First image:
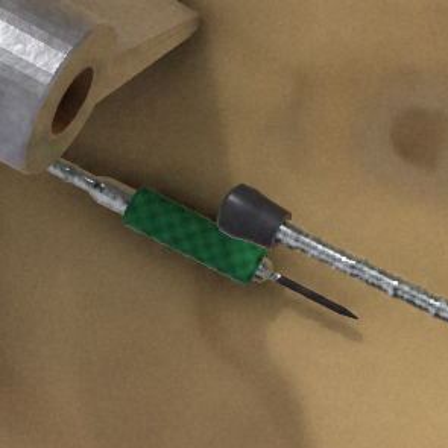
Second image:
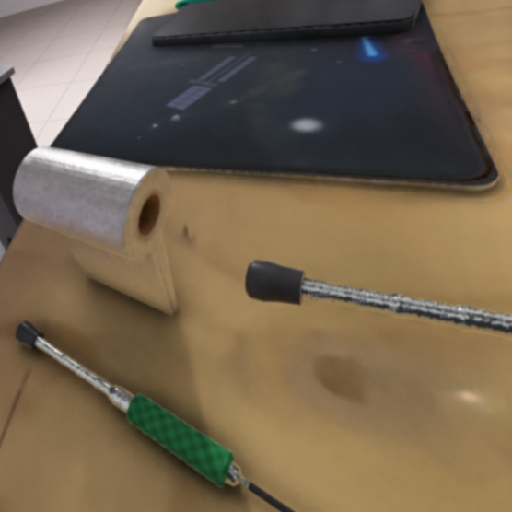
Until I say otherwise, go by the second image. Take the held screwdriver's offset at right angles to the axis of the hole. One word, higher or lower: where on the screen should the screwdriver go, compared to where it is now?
higher
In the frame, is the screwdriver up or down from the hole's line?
It's down from the line in the frame.
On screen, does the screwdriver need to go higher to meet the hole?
Yes
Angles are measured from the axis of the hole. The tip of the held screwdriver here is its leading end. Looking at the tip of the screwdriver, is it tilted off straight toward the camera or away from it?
Away
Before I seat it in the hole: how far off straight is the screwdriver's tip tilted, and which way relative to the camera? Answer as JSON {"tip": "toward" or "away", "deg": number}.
{"tip": "away", "deg": 4}
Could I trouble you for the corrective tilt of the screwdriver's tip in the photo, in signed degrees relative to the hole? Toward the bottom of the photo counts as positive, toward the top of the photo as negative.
-10°
